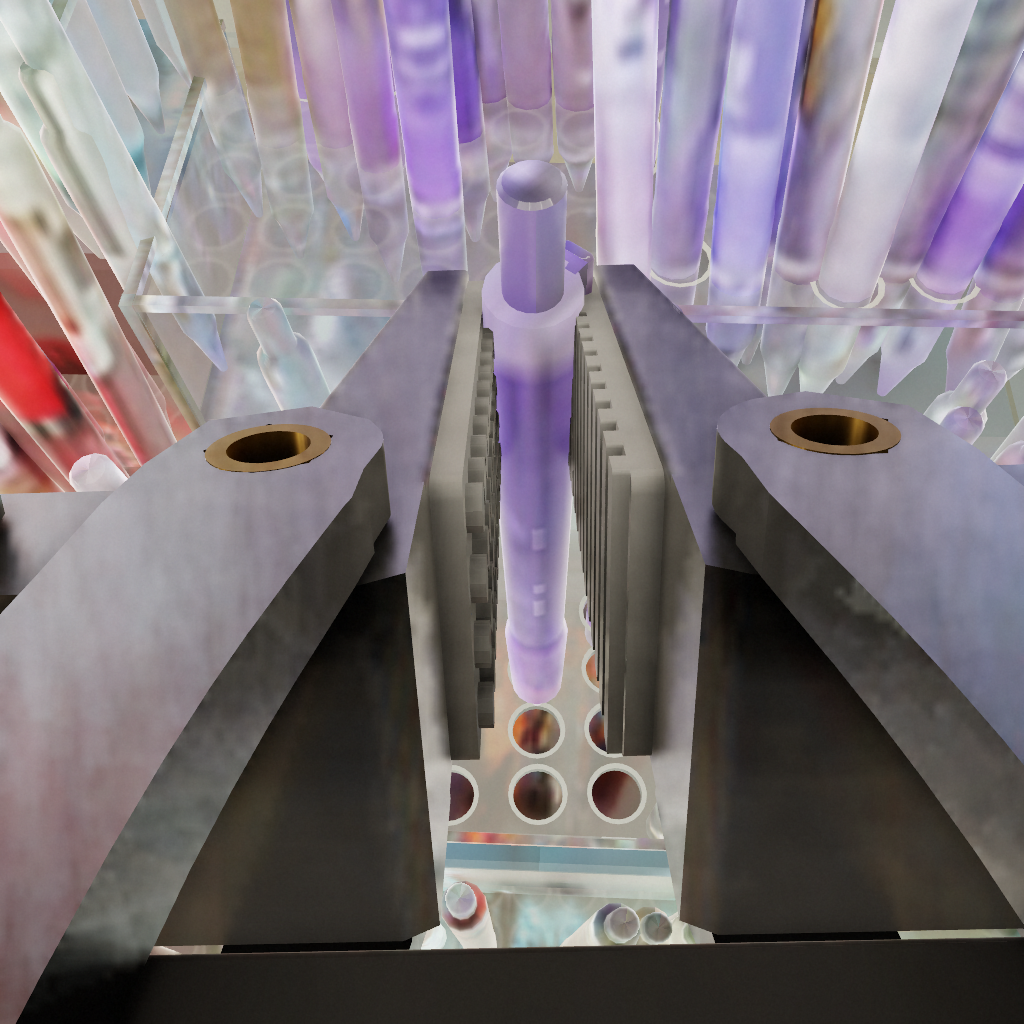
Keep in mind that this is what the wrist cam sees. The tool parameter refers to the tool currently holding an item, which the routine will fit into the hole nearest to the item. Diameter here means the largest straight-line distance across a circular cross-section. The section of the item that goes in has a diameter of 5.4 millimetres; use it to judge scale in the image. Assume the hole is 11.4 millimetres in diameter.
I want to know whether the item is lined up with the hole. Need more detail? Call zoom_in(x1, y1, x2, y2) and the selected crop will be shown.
zoom_in(460, 640, 620, 800)
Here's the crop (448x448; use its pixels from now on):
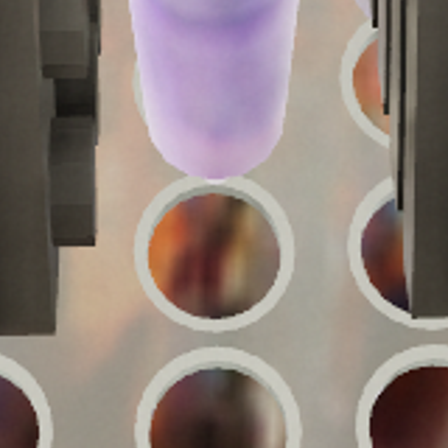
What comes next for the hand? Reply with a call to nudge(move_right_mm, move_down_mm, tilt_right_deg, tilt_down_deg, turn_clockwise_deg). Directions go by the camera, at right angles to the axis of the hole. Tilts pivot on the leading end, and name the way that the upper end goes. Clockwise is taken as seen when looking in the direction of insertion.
nudge(0.0, 1.5, 1, 1, 0)
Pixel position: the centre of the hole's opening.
(214, 250)
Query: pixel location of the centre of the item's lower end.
(215, 176)
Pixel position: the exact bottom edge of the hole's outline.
(215, 319)
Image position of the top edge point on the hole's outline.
(213, 183)
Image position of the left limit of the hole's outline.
(146, 250)
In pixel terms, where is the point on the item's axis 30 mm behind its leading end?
(214, 47)
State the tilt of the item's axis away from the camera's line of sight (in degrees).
17.0°
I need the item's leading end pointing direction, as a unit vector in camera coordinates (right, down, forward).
[0.03, 0.48, 0.88]
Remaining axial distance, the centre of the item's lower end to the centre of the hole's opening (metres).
Can't tell exactly from nearly end-on: roughly 0.0130 to 0.0360 m. A look from the side would help.
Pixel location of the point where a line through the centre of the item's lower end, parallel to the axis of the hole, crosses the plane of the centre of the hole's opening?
(214, 232)
